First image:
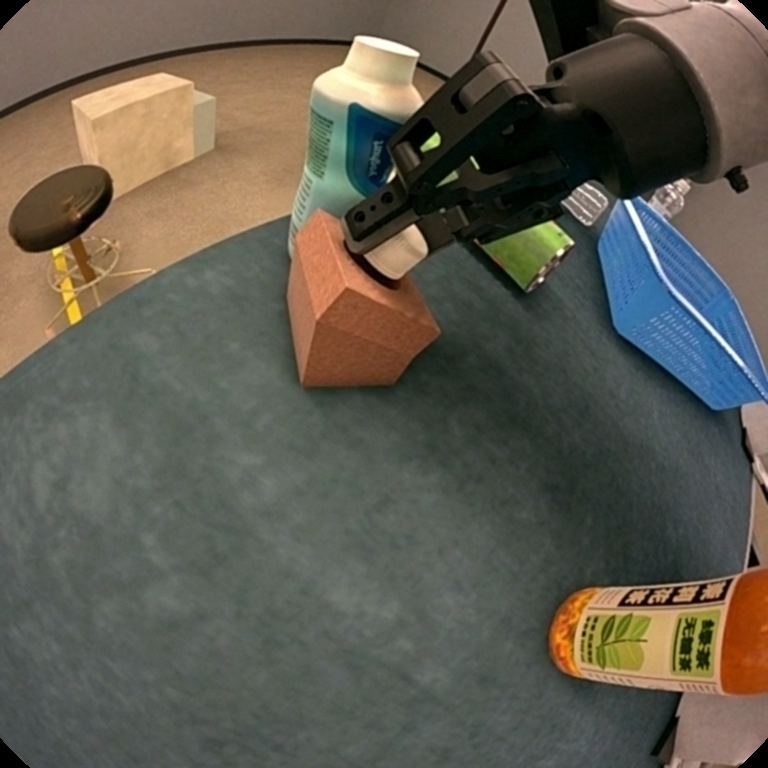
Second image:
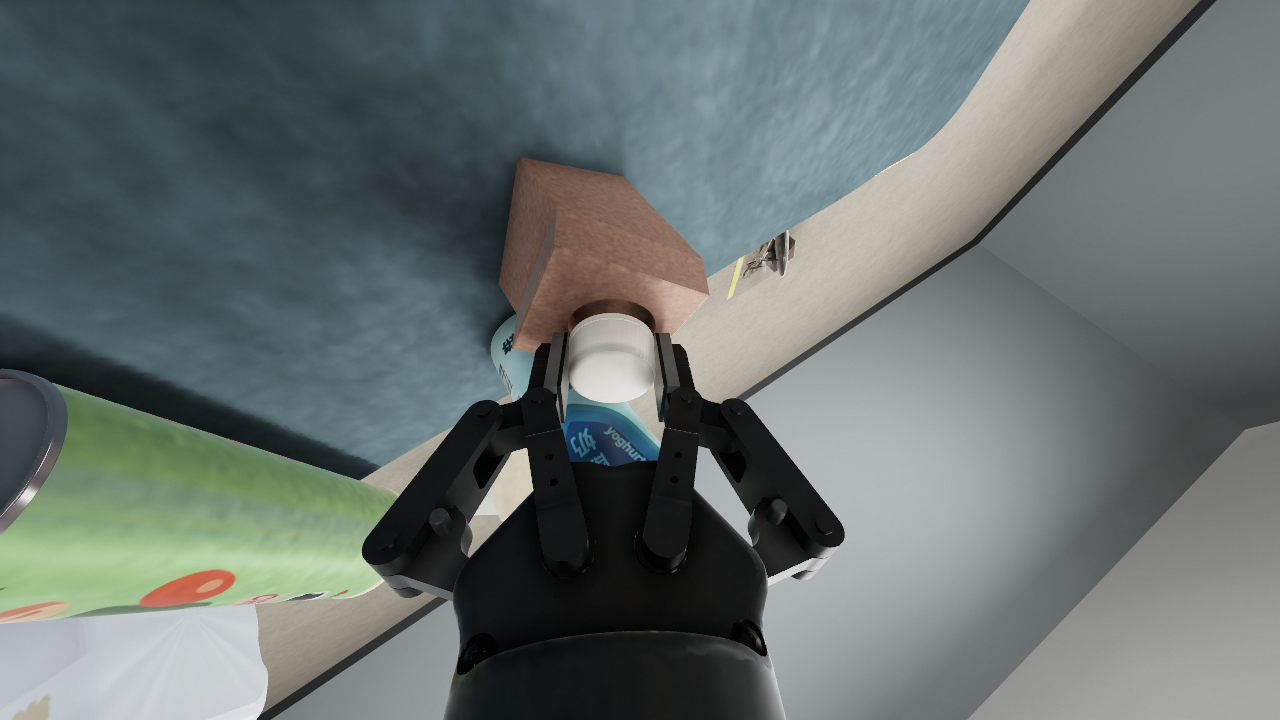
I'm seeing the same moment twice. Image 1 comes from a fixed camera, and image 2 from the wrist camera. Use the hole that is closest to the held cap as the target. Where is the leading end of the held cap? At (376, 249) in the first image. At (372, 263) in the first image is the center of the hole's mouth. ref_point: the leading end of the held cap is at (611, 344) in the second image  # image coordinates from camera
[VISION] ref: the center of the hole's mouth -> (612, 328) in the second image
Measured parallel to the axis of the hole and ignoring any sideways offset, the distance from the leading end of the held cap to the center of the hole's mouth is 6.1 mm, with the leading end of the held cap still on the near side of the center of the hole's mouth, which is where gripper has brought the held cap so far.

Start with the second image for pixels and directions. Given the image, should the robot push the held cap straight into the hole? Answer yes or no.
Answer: No. Swing the held cap's tail end 8° away from the camera, pivoting on its leading end. Shift the held cap 4 mm towards the camera. Then guide it straight in.
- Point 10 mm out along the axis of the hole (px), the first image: (385, 250)
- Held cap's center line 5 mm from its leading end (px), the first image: (382, 244)
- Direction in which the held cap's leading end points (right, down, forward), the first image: [-0.73, 0.45, 0.51]
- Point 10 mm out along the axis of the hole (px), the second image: (612, 345)
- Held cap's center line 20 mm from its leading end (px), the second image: (612, 377)
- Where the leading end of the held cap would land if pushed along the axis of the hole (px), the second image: (611, 333)
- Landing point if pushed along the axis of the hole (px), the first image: (368, 257)
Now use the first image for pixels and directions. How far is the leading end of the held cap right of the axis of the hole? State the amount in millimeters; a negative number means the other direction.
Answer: -4
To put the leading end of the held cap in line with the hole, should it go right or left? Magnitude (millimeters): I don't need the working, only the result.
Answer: Right, 4 mm
